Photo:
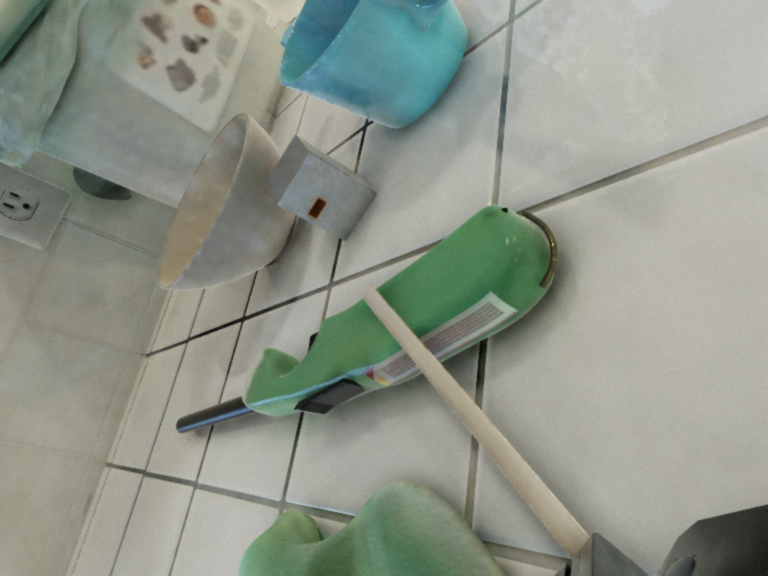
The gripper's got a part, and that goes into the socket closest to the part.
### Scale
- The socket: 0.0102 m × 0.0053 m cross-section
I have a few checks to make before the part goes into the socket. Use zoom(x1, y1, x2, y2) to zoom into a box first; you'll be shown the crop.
zoom(250, 160, 440, 350)
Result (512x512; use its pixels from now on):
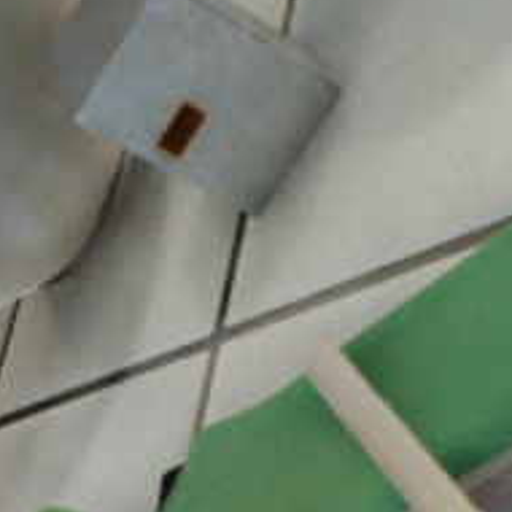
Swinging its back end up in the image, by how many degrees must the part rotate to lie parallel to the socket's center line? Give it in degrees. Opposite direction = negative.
1
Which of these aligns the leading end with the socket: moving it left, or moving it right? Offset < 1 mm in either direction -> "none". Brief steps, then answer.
Leading end at (314,352), socket at (181,130)
Gap along the axis ≈ 87.0 mm
Pushed straight in, it lands at (173,136)
Its miss has a component of 8.7 px left
Scale that way ≈ 5.04 px/mm
Offset = 8.7 / 5.04 = 1.7 mm
Answer: Right
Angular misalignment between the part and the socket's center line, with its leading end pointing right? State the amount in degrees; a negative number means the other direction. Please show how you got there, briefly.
Leading end at (314,352)
30 mm back along its center line: (410,468)
If it were straight, that would be at (390,468)
The difference has a component of 21.1 px right
At about 7.51 px/mm, that's 21.1 / 7.51 = 2.8 mm
Its back end leans asin(2.8 / 30) = 5° that way, so its leading end points left
Answer: -5
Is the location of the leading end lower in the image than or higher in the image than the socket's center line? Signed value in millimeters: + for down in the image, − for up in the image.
1.0
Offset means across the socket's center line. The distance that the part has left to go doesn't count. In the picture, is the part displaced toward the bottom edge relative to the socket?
Yes
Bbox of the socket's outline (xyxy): [156, 102, 206, 157]
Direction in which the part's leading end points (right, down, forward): [-0.43, -0.48, 0.76]
